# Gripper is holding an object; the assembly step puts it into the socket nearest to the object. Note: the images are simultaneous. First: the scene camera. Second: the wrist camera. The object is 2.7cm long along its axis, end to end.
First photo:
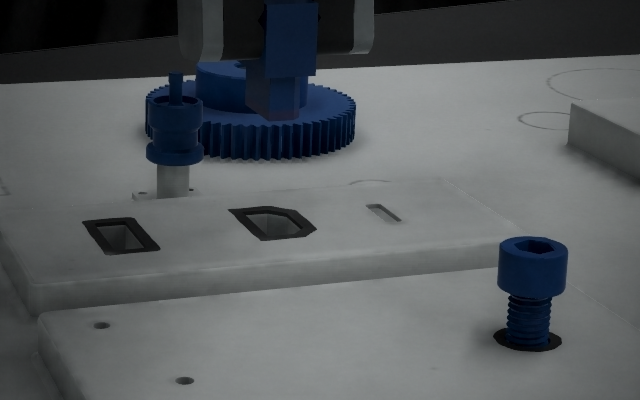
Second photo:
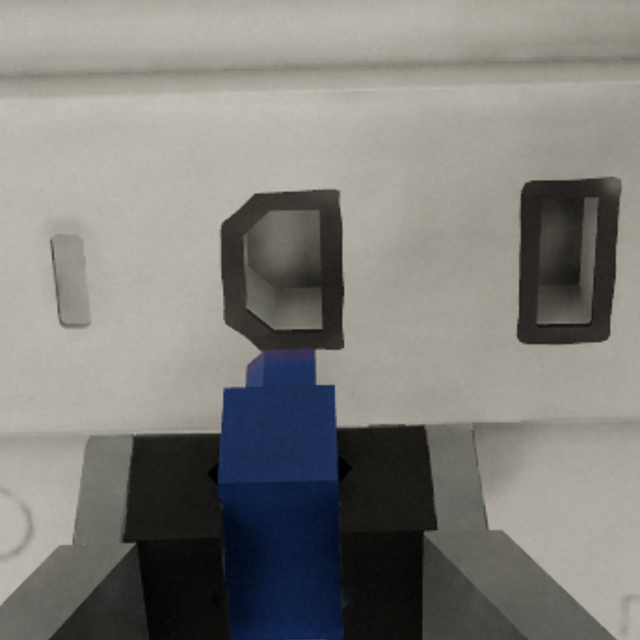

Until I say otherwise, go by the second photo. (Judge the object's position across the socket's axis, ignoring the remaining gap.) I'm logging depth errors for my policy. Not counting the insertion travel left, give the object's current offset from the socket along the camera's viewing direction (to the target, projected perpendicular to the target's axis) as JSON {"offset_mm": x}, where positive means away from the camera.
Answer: {"offset_mm": 3.5}

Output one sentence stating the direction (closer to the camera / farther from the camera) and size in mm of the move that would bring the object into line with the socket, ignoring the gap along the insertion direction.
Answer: Move it 3.5 mm closer to the camera.

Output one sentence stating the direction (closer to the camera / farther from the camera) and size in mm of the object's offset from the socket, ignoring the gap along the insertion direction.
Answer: The object is 3.5 mm farther from the camera.
